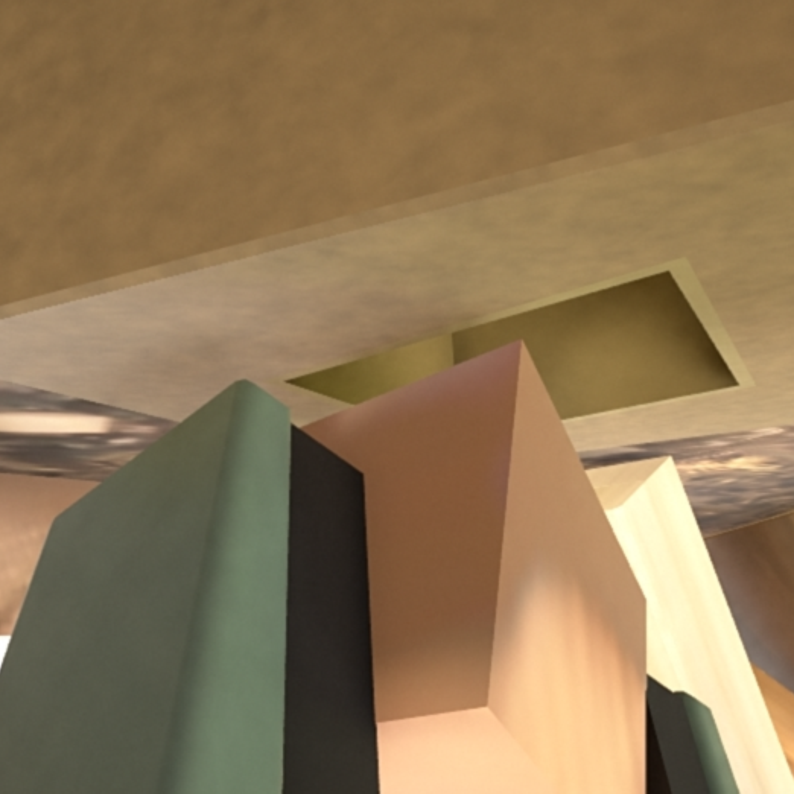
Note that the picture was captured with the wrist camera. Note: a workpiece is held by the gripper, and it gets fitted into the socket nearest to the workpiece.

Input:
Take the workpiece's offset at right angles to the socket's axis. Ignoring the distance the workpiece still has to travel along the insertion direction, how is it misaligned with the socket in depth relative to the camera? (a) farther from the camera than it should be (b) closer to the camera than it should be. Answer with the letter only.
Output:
b

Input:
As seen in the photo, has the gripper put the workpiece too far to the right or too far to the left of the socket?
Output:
It has put it too far to the left.

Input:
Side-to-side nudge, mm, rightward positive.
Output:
10.2 mm

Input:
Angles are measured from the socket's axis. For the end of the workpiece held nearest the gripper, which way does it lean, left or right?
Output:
left

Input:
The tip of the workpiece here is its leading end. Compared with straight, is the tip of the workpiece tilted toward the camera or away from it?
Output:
The tip is tilted 25° away from the camera.

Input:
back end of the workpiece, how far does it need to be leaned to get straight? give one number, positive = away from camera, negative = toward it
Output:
+25°

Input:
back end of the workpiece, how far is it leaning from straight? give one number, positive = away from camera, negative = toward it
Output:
-25°
